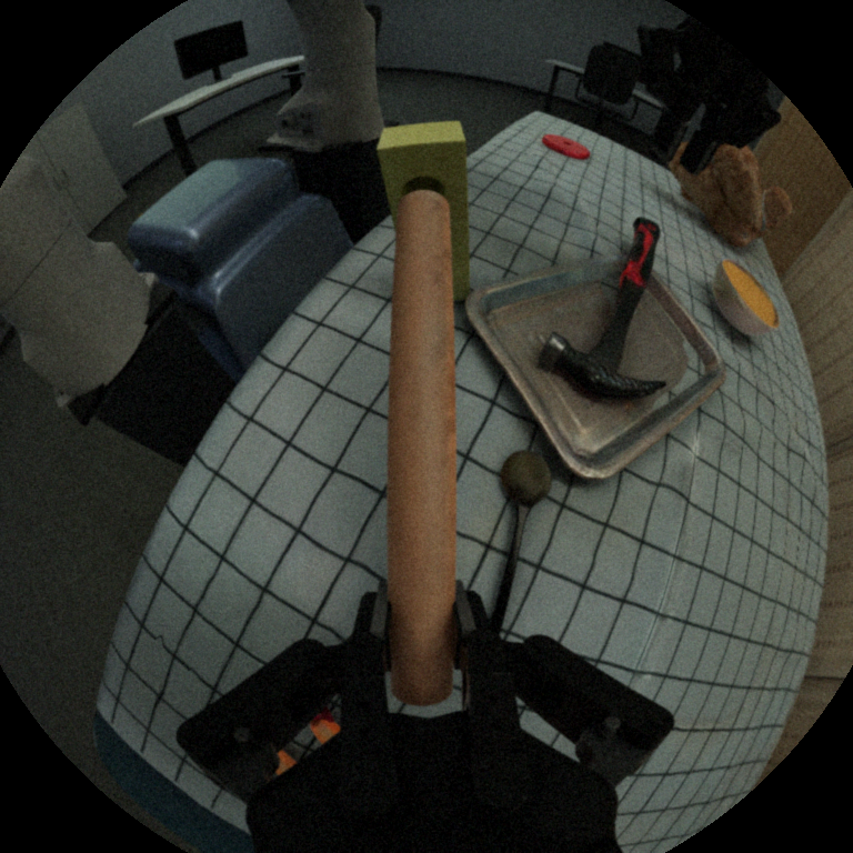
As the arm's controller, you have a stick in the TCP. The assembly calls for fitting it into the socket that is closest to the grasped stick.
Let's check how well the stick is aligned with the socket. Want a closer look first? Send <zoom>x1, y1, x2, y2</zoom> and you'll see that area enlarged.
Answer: <zoom>260, 70, 540, 350</zoom>
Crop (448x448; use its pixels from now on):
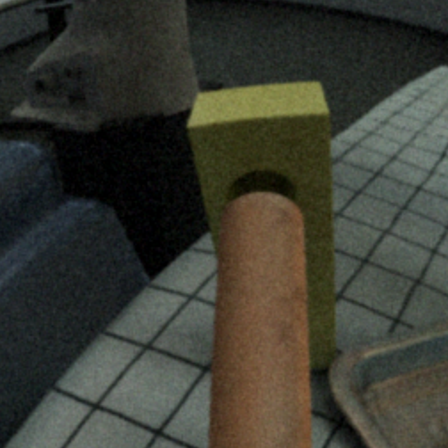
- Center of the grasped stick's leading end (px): [261, 219]
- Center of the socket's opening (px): [262, 201]
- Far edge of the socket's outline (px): [261, 231]
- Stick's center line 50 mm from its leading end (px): [260, 335]
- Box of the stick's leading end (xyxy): [220, 190, 302, 245]
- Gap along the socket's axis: 29 mm
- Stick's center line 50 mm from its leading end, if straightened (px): [261, 310]
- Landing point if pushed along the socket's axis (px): [262, 182]
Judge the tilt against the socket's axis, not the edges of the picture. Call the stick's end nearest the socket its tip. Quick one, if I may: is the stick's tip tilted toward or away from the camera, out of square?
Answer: Toward
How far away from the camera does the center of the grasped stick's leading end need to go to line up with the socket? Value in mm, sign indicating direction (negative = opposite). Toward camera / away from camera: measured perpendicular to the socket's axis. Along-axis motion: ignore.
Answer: 9
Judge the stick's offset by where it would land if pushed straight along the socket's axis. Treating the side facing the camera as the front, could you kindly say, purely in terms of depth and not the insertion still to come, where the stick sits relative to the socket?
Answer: In front of it
